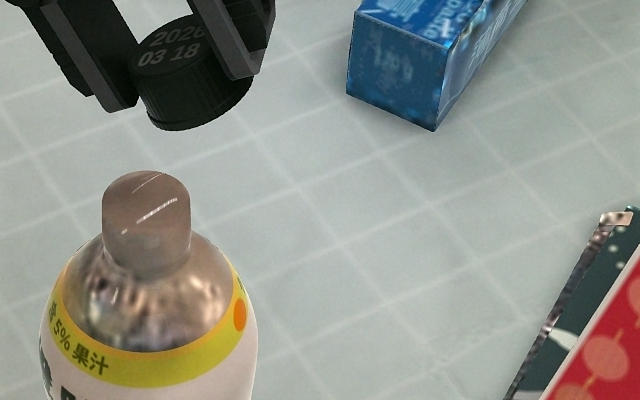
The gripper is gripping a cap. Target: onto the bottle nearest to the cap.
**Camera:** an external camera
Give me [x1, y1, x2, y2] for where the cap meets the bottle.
[120, 0, 480, 360]
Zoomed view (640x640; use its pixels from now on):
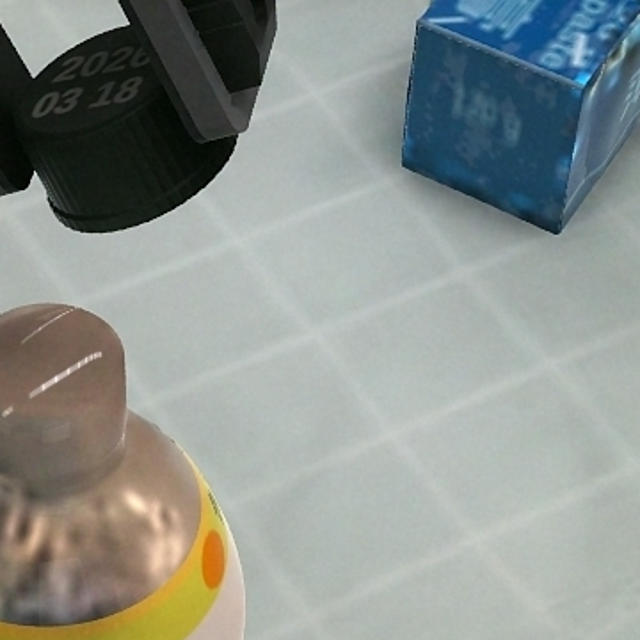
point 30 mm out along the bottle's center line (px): (41, 223)
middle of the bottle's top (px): (46, 359)
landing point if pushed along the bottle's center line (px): (145, 358)

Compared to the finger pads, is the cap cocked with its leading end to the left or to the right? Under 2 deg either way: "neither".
neither
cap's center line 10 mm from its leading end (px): (116, 115)
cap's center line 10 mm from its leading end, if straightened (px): (146, 117)
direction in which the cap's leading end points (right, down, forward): [0.39, 0.73, 0.56]
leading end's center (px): (146, 167)

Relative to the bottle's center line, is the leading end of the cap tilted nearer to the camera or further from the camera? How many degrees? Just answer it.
11 deg nearer

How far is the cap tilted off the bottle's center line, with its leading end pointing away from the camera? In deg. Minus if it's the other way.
-11
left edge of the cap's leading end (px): (53, 205)
